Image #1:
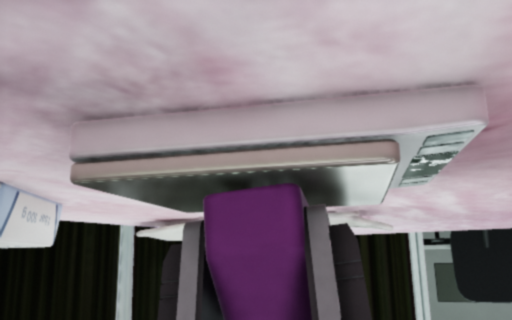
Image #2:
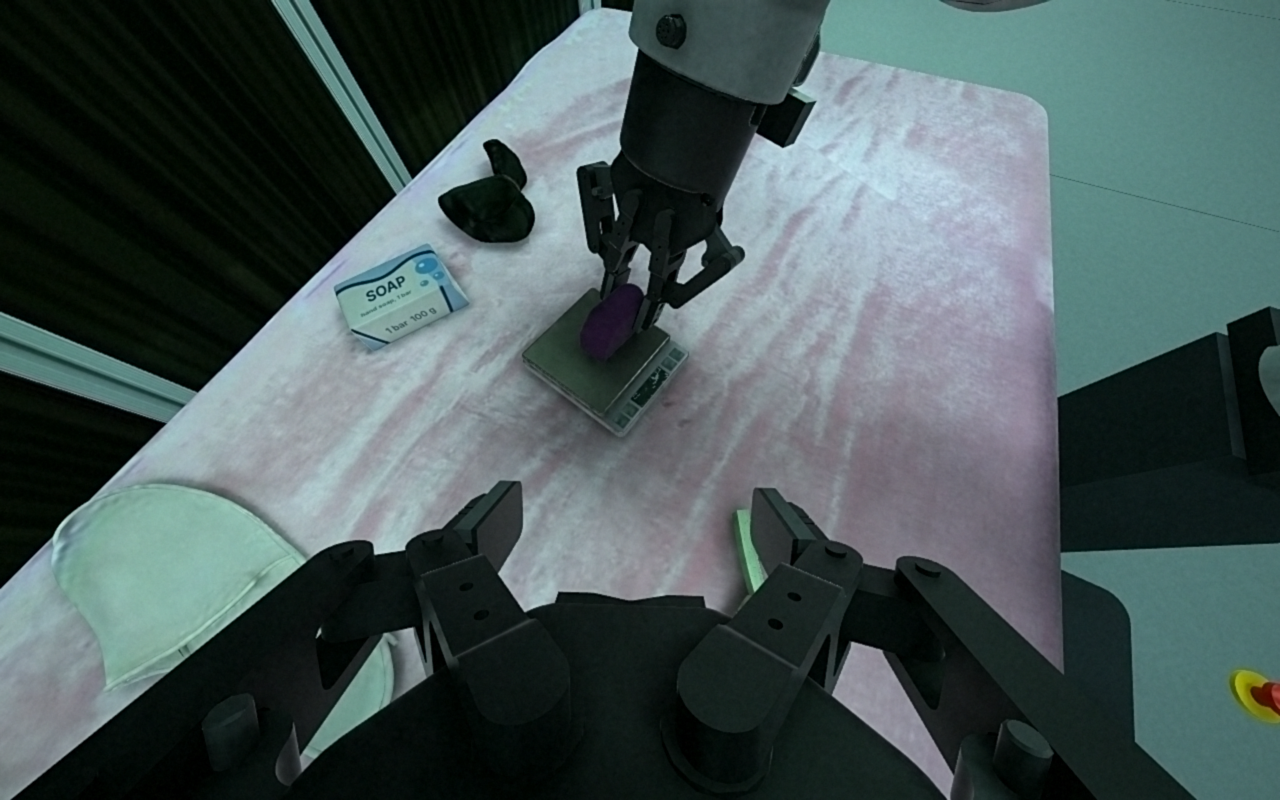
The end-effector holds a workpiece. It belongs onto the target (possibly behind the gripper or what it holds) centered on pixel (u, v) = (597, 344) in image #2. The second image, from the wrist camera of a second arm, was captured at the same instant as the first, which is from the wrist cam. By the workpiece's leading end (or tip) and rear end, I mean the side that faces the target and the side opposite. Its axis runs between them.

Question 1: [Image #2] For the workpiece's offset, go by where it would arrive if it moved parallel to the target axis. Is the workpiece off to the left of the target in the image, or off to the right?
It's off to the right.
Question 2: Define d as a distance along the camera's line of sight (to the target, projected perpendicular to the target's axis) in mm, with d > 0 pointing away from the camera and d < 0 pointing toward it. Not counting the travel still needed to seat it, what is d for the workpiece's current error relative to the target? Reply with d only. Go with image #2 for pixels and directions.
5.6
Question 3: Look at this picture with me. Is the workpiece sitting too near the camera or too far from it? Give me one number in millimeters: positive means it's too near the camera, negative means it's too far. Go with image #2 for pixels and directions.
-5.6 mm
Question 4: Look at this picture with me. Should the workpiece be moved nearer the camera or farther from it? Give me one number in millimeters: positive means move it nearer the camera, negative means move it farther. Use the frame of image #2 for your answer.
+5.6 mm
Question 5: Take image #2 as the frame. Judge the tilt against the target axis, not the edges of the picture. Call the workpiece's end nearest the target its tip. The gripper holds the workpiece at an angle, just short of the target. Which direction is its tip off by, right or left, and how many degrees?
Left, 8 degrees
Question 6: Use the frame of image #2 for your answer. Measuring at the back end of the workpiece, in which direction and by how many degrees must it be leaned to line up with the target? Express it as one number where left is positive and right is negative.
+8°
